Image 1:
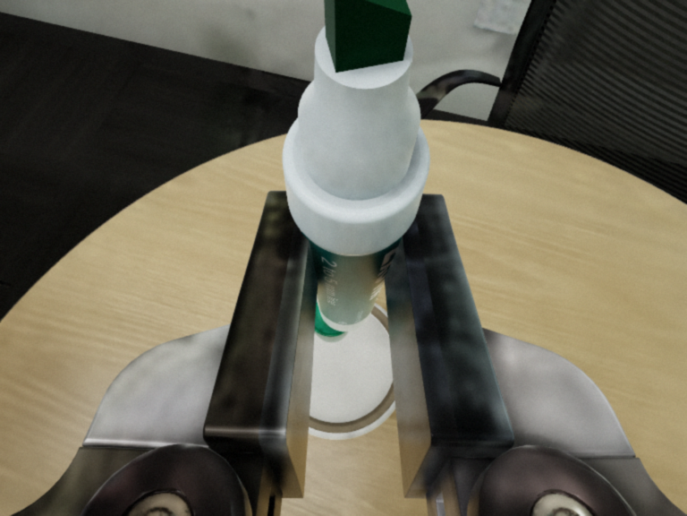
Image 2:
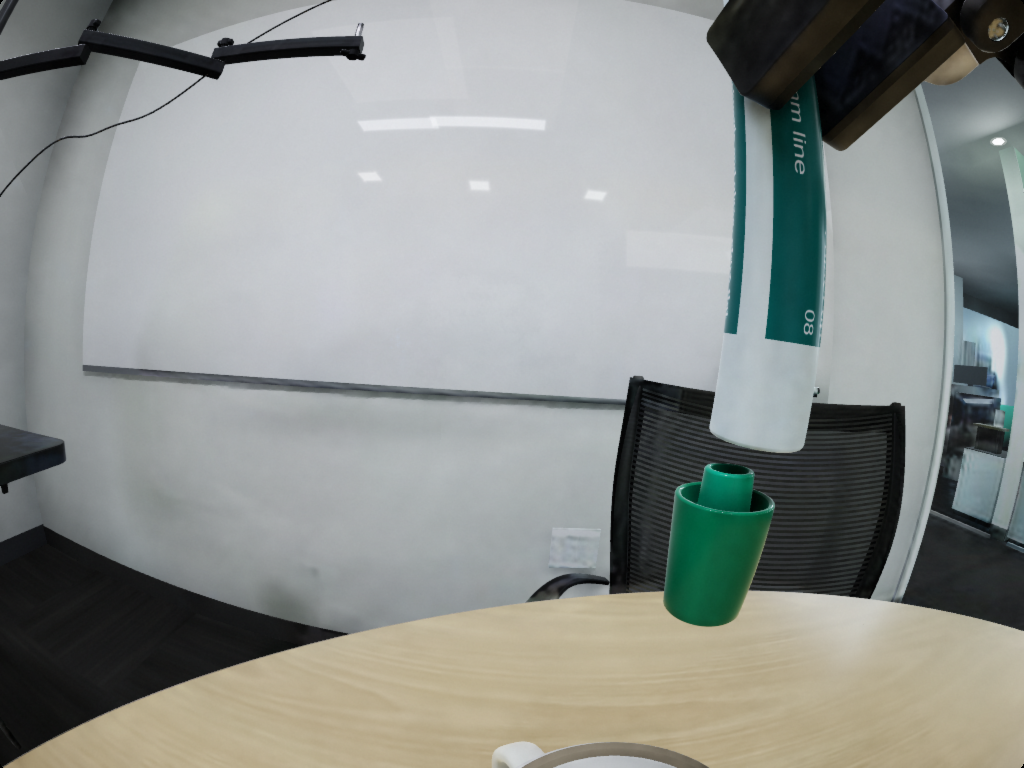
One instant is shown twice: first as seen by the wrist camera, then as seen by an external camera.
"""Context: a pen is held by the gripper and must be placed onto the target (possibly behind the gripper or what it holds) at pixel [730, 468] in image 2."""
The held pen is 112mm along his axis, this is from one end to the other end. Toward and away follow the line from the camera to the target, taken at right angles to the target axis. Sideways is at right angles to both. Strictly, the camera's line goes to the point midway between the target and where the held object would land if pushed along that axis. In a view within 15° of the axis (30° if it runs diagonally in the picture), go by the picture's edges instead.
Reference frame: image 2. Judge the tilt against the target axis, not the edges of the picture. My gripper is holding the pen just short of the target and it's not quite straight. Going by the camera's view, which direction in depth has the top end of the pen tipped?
Toward the camera
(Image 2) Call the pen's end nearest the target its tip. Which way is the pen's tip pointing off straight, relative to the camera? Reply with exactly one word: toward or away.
away
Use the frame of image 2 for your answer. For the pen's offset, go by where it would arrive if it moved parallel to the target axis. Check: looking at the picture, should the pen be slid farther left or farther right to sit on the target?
Farther left
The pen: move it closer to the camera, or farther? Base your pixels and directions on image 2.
Closer
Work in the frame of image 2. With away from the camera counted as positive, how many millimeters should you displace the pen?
-4 mm
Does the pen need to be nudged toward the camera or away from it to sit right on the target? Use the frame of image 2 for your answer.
Toward it
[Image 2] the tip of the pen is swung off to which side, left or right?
left
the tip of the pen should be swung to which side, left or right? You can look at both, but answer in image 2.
right
